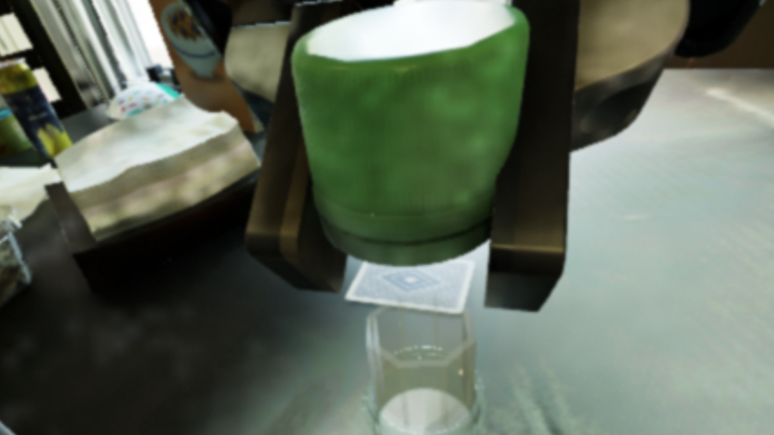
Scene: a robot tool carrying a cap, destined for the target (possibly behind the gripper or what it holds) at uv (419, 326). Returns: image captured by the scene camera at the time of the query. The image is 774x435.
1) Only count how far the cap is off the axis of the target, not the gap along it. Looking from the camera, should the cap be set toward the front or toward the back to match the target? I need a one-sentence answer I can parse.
It should be set toward the back.

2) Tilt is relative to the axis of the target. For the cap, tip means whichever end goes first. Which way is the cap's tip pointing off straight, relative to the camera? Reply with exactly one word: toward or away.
away

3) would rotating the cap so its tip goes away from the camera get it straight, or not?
no

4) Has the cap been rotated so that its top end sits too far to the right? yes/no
yes
